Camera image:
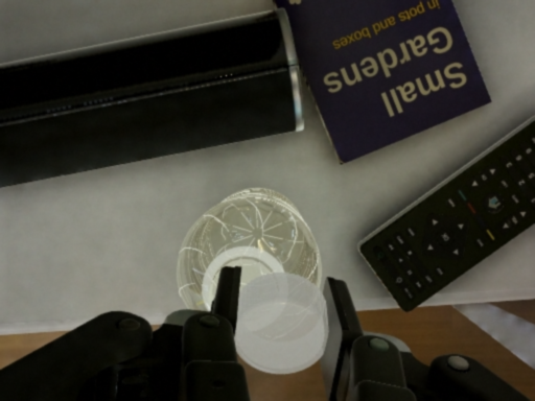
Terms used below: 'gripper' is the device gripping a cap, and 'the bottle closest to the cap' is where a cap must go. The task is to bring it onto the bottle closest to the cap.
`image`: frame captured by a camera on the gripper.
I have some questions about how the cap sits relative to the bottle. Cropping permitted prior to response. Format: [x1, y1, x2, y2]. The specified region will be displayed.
[160, 141, 420, 401]
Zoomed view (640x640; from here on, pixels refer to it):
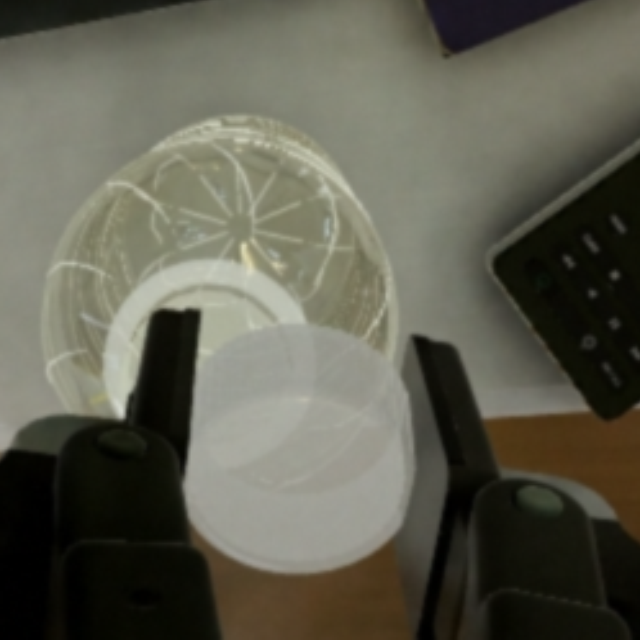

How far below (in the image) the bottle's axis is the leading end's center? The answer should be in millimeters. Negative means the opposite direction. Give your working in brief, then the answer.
Leading end at (296, 416), bottle at (204, 388)
Gap along the axis ≈ 16.3 mm
Pushed straight on, it lands at (294, 386)
Its miss has a component of 1.8 px toward the top of the picture
Scale that way ≈ 7.07 px/mm
Offset = 1.8 / 7.07 = 0.3 mm
So: -0.3

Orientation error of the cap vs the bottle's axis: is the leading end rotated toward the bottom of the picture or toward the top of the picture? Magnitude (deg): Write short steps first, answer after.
Leading end at (296, 416)
10 mm back along its center line: (297, 469)
If it were straight, that would be at (297, 438)
The difference has a component of 32.5 px toward the bottom of the picture
At about 8.16 px/mm, that's 32.5 / 8.16 = 4.0 mm
Its rear end leans asin(4.0 / 10) = 24° that way, so its leading end points toward the top of the picture
So: 24° up

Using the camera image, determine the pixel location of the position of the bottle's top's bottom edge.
(204, 473)

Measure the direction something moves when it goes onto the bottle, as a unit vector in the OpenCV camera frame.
[0.01, -0.06, 1.00]

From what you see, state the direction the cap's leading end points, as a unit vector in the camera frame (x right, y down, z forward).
[0.01, -0.45, 0.89]

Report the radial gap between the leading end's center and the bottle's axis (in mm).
12.6
